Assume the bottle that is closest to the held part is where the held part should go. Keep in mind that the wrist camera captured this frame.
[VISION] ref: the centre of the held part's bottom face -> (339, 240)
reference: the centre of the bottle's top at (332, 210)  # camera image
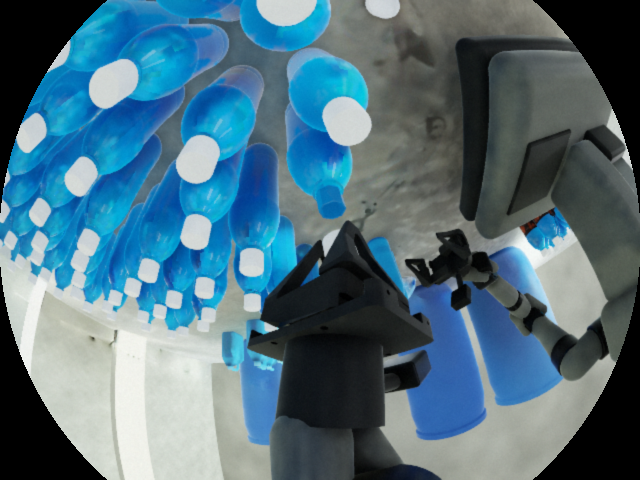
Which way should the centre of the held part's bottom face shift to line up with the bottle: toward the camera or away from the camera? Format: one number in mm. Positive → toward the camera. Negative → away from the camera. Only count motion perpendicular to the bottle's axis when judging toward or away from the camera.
8

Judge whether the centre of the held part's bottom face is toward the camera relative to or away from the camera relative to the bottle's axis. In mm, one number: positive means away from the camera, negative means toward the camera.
8
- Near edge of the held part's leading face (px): (337, 229)
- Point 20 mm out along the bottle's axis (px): (336, 226)
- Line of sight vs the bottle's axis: 47 deg
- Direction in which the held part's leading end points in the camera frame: [-0.14, -0.79, 0.59]
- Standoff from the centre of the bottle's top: 29 mm
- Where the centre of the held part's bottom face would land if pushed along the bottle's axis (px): (333, 216)
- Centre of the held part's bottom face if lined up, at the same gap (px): (338, 234)
